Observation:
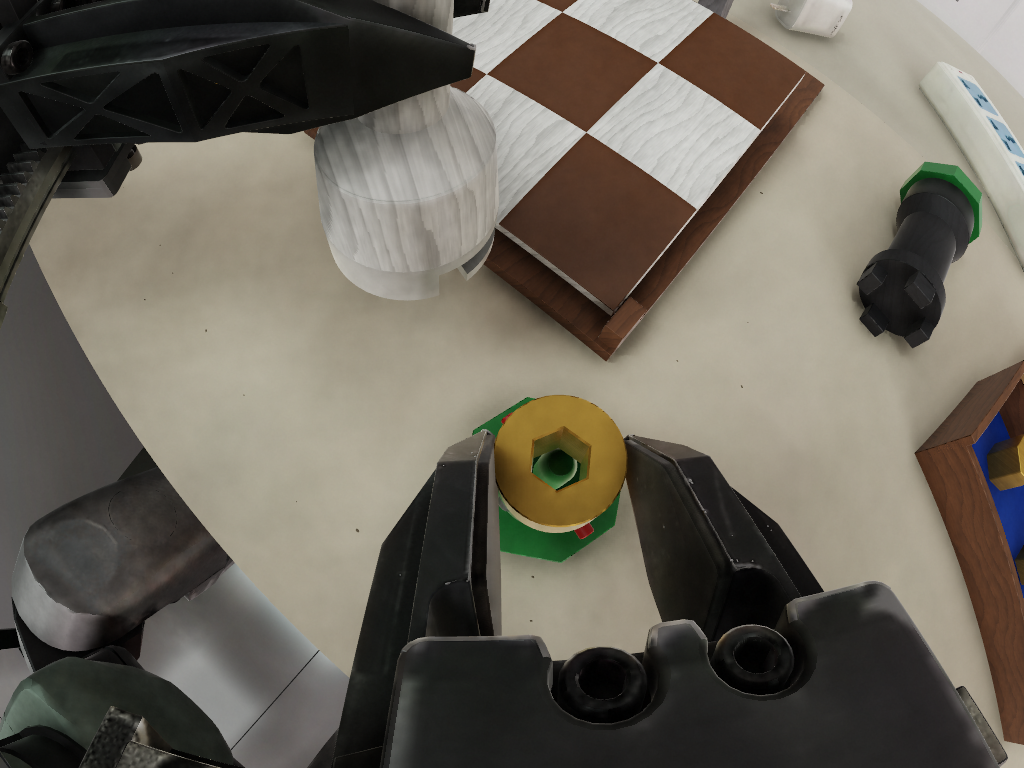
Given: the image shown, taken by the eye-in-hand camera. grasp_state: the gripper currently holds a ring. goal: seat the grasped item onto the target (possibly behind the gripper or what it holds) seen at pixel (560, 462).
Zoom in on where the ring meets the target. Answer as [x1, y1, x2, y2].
[480, 370, 670, 560]
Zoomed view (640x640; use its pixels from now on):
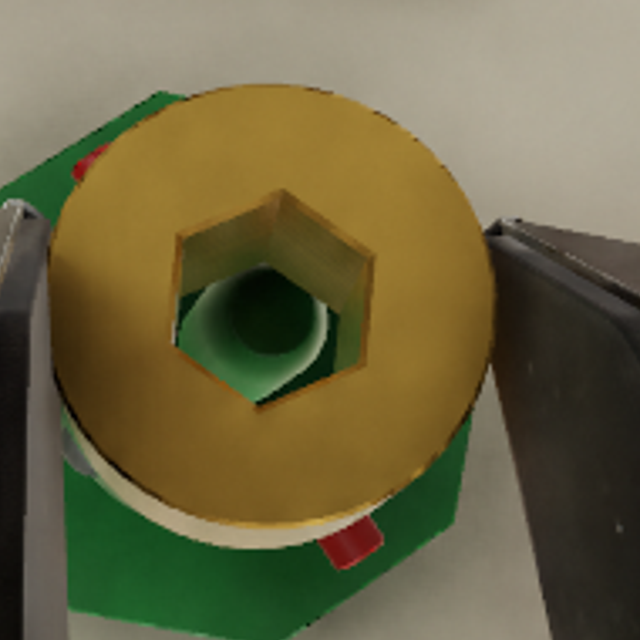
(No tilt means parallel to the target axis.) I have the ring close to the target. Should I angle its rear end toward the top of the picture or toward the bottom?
Bottom
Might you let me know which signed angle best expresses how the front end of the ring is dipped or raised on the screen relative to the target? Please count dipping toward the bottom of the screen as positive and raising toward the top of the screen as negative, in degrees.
+2°
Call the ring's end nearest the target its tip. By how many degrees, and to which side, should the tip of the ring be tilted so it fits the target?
6° to the left
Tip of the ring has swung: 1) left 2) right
2
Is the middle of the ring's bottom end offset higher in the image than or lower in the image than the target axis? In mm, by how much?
lower, 3.1 mm
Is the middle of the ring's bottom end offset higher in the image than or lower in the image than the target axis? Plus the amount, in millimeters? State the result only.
lower, 3.1 mm
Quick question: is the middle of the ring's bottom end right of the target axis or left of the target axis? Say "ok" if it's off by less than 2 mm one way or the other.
ok
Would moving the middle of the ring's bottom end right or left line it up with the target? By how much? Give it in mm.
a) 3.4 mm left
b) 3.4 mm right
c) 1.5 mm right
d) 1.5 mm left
c
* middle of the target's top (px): (271, 312)
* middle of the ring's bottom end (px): (254, 352)
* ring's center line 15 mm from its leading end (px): (268, 306)
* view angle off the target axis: 13°
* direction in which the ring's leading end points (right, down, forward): [0.03, 0.35, 0.94]
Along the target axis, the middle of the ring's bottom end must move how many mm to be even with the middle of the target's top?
Can't tell exactly when looking along the axis: probably 0 to 6 mm. A look from the side would help.
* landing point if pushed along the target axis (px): (249, 357)
